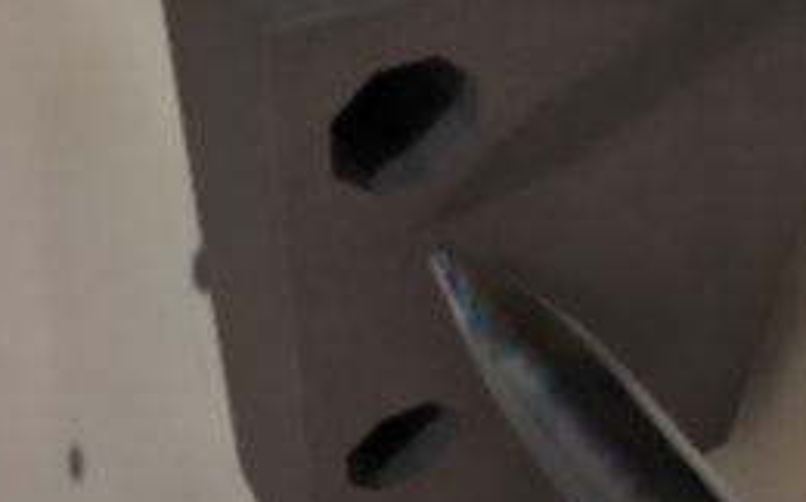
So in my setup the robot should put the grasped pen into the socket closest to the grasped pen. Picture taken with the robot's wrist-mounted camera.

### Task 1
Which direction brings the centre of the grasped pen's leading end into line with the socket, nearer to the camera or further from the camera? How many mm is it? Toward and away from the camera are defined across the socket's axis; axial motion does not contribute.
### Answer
Nearer, 9 mm
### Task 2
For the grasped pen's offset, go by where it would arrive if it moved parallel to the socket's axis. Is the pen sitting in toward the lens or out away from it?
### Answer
out
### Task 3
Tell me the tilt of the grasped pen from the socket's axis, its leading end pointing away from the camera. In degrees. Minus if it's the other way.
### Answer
7
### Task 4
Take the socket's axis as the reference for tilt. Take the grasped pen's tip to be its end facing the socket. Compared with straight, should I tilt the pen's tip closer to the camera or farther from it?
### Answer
Closer to the camera.
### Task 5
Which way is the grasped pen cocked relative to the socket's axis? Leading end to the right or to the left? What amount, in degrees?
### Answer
Left, 4°
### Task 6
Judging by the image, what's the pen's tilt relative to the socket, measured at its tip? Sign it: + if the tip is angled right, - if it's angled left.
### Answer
-4°
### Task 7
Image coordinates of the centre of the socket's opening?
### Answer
x=406, y=128
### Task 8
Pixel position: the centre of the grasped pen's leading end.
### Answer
x=437, y=246
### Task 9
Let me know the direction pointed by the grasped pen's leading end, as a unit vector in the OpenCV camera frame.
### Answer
[-0.53, -0.55, 0.65]
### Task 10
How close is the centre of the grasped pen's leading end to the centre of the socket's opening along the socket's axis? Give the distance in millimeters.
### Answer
3 mm
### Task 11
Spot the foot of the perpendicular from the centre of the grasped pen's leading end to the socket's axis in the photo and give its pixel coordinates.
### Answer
x=425, y=154
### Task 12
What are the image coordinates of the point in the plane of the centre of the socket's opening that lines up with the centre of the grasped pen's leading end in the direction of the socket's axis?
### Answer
x=419, y=221
